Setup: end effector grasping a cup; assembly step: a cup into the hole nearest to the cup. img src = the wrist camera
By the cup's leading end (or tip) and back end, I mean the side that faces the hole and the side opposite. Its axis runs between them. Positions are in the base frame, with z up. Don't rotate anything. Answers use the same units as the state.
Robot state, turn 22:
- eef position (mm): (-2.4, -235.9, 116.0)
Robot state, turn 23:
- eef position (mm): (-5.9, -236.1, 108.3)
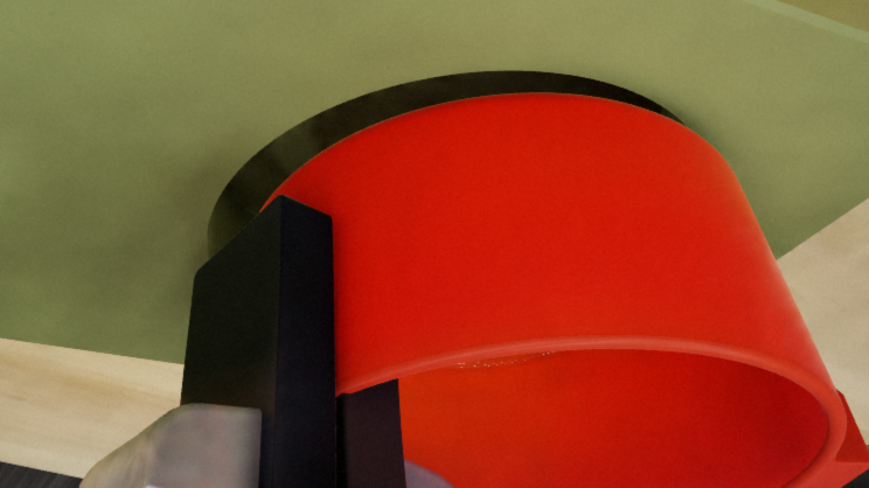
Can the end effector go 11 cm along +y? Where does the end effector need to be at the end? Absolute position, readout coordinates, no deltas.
(-5.9, -126.1, 108.3)
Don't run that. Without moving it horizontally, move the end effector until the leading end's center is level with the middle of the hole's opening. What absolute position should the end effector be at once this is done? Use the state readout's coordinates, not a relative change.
(-5.9, -236.1, 106.9)
